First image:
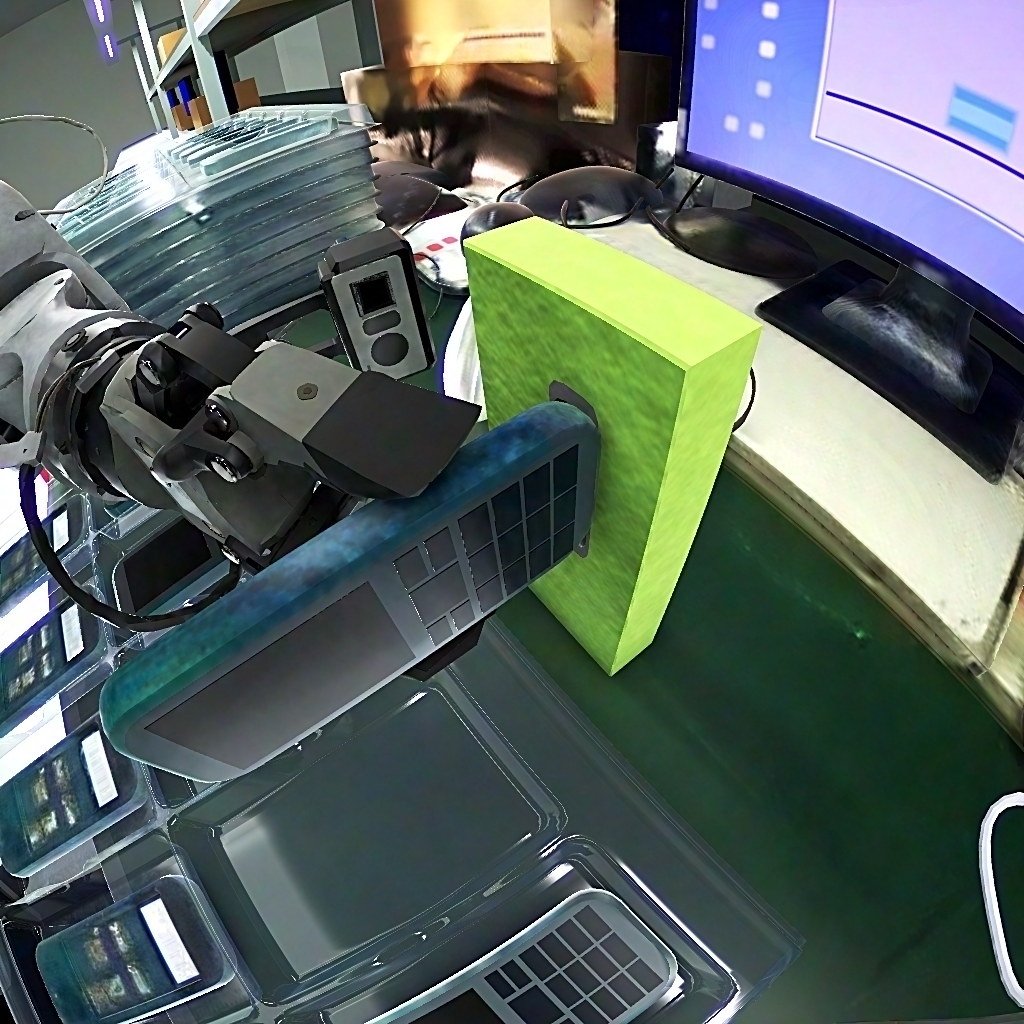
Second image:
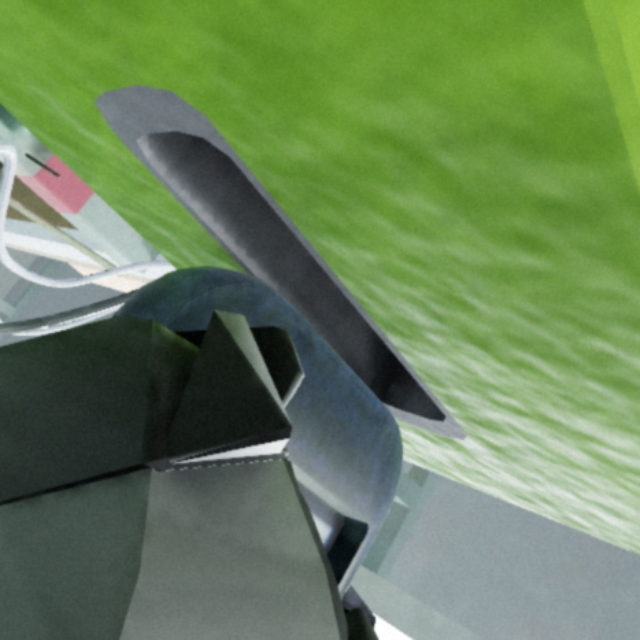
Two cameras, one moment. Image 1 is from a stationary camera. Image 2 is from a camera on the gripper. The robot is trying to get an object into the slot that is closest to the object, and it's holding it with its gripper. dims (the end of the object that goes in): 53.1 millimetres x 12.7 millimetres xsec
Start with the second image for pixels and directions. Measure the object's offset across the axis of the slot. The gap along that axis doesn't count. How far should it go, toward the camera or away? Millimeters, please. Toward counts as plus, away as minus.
+12.4 mm
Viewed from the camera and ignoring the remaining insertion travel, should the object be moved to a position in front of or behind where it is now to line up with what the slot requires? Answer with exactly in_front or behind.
in_front
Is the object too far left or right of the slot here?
right
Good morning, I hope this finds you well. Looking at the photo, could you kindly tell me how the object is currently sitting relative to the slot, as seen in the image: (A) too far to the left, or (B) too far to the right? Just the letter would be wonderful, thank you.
B
